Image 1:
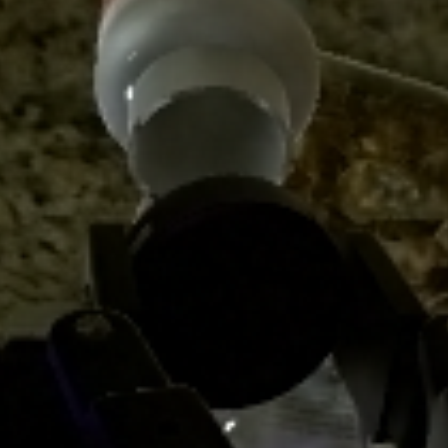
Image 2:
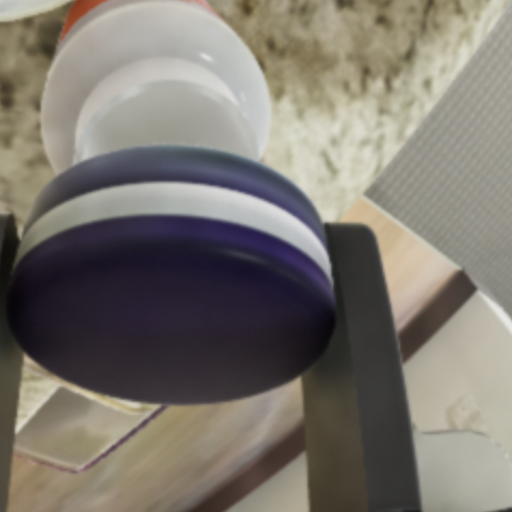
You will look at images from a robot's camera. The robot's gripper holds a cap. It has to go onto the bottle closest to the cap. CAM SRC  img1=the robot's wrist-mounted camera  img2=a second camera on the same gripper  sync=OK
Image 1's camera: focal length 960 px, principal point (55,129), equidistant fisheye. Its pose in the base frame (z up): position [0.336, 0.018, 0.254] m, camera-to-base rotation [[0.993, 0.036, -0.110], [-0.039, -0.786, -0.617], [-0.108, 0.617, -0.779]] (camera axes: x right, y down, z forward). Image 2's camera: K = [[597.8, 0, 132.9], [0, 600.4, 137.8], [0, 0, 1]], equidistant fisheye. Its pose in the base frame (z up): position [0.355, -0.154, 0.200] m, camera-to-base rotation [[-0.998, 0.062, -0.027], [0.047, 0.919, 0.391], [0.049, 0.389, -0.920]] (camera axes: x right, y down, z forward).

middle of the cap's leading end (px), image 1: (222,276)
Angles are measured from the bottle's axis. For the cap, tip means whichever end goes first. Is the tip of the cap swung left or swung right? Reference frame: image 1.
It's swung left.
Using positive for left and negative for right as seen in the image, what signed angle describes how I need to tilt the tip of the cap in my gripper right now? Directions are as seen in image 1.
-10°
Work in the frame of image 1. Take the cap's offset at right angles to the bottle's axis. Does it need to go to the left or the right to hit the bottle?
left
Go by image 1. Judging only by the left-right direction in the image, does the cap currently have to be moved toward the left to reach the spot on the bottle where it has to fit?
Yes
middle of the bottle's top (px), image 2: (167,170)
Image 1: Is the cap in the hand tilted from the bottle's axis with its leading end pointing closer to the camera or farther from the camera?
farther
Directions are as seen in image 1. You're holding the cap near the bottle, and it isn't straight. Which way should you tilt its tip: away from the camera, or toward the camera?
toward
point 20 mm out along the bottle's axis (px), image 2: (180,228)
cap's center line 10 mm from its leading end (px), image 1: (233,302)
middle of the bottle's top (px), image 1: (210,155)
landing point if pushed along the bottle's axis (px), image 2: (155,155)
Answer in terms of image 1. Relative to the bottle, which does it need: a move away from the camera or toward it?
toward
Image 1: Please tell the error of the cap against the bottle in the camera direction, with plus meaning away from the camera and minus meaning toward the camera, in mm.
+3 mm
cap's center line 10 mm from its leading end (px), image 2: (170,315)
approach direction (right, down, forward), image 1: [0.11, -0.62, 0.78]
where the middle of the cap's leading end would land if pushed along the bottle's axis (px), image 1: (219,167)
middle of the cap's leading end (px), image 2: (174,250)
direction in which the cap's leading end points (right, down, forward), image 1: [-0.03, -0.31, 0.95]
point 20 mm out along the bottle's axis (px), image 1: (211,224)
